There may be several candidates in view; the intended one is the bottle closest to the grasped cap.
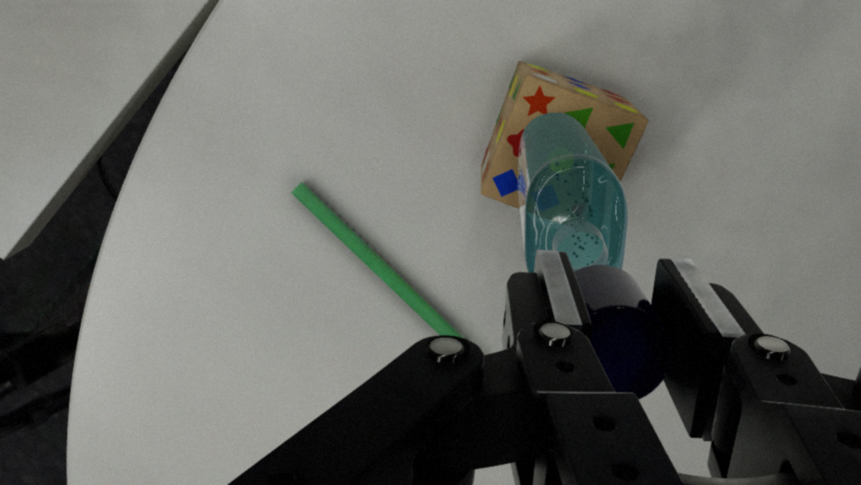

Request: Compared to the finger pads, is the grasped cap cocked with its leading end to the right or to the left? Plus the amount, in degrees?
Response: right, 2 degrees
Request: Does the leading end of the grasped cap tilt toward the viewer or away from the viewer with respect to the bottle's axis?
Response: away
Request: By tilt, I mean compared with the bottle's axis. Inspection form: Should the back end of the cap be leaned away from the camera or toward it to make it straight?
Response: The back end should be leaned 2° away from the camera.
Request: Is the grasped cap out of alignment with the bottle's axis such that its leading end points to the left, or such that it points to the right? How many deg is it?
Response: left, 1 degree
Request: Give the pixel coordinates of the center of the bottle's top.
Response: [579, 244]
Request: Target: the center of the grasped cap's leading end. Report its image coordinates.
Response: [597, 307]
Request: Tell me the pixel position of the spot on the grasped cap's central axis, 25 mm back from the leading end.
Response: [615, 354]
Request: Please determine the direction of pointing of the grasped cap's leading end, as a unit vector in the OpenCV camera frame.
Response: [0.08, -0.31, 0.95]
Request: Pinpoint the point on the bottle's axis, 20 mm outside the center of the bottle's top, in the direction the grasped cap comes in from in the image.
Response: [586, 270]
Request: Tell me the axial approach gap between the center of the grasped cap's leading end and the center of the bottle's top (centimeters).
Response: 4.32 cm
